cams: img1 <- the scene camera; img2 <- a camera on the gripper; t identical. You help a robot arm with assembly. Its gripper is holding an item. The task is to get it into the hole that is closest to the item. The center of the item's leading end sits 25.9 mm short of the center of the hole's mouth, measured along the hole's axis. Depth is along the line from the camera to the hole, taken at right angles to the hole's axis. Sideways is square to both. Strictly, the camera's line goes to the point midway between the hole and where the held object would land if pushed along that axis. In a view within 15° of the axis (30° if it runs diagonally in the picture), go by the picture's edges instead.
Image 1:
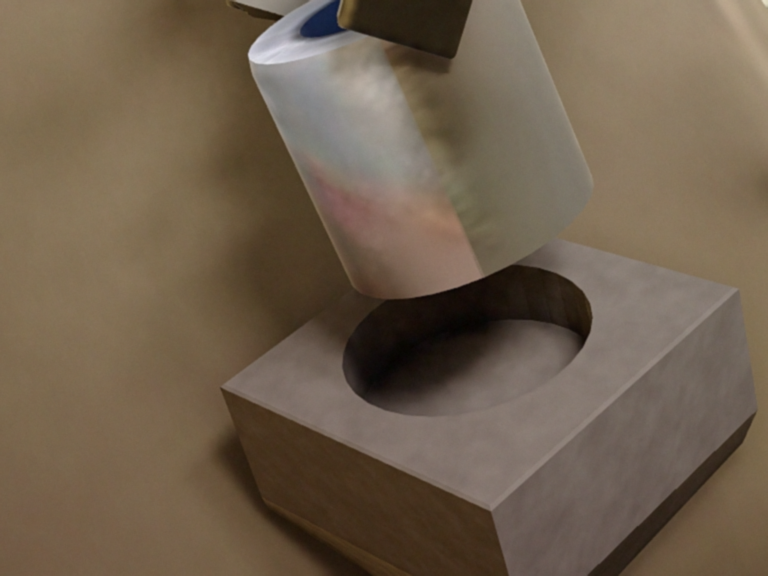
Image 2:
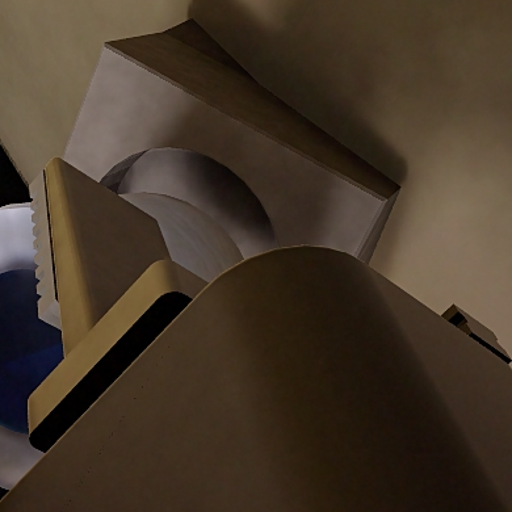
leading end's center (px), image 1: (469, 227)
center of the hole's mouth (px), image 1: (465, 335)
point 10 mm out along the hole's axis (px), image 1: (455, 299)
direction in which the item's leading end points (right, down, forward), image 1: [0.40, 0.84, 0.38]
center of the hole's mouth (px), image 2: (176, 256)
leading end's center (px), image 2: (144, 311)
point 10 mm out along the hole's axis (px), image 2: (159, 267)
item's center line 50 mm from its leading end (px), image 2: (36, 349)
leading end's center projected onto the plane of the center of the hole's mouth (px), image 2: (191, 278)
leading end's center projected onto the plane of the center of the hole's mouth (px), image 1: (494, 325)
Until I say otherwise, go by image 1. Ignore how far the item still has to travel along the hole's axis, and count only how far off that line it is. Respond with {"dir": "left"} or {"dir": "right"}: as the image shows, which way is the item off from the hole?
{"dir": "right"}
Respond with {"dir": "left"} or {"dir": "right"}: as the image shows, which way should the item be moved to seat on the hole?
{"dir": "left"}
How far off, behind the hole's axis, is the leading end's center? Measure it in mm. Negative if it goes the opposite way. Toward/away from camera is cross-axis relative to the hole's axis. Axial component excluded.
1
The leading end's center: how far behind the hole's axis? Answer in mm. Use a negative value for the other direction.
1
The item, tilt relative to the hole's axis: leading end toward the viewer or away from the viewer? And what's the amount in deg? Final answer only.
toward, 7.9°
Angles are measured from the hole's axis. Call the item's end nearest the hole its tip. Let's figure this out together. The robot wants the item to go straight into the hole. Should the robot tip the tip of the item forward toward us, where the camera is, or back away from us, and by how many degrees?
Back away from us, 7.9 degrees.
